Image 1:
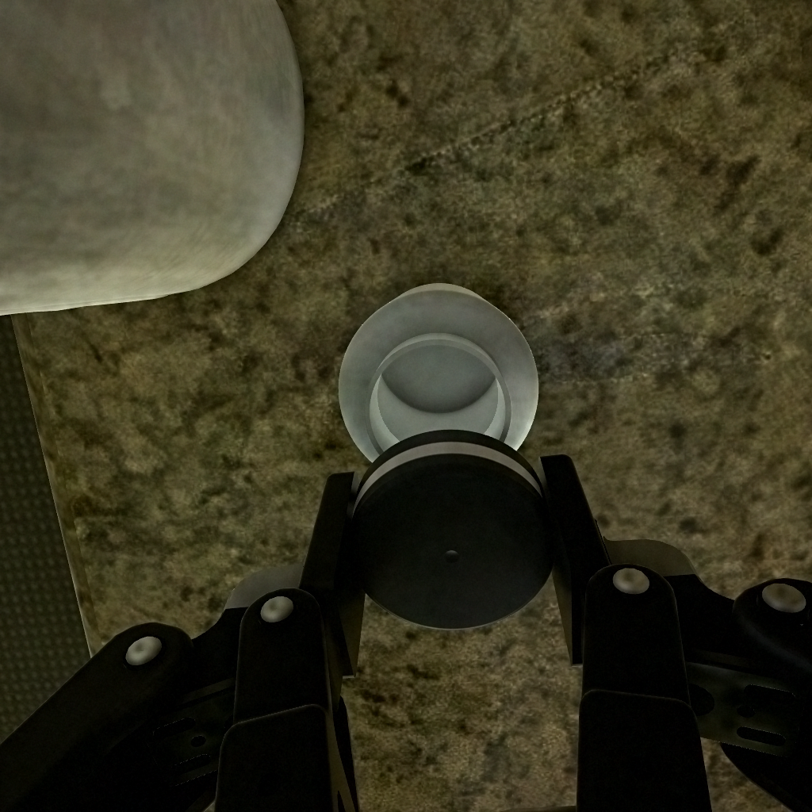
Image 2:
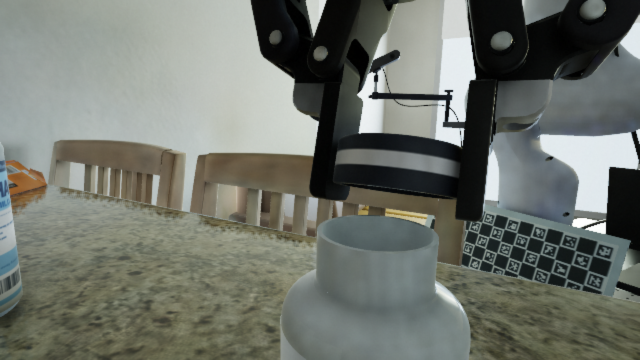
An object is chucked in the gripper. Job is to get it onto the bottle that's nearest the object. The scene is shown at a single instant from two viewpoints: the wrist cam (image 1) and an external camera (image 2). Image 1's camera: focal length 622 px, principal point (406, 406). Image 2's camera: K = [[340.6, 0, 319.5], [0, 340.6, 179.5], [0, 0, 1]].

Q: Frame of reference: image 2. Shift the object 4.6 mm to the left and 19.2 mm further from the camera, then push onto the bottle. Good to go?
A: No. That move goes the wrong way. Swing the object's tail end 4.3° to the left and 13.1° nearer to the camera, pivoting on its leading end. Shift the object 4.6 mm to the left and 19.2 mm nearer to the camera. Then push it straight on.
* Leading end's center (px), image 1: (449, 511)
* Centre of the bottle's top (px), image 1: (437, 413)
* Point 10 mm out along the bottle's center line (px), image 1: (436, 424)
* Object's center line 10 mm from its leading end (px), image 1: (450, 541)
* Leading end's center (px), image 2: (395, 191)
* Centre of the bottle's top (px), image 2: (376, 230)
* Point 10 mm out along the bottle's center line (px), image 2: (378, 194)
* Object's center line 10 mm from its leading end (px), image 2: (399, 159)
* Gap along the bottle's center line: 7.2 mm
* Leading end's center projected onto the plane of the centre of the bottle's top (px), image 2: (393, 213)
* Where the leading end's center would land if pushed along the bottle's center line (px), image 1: (449, 498)
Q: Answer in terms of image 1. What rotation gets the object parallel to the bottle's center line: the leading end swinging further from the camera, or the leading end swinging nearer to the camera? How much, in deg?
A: 13.8° further
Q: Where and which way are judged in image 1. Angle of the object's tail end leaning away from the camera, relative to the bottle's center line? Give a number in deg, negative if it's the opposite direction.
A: 13.8
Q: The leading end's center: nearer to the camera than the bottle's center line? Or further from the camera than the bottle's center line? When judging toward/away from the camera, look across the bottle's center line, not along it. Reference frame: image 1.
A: Further
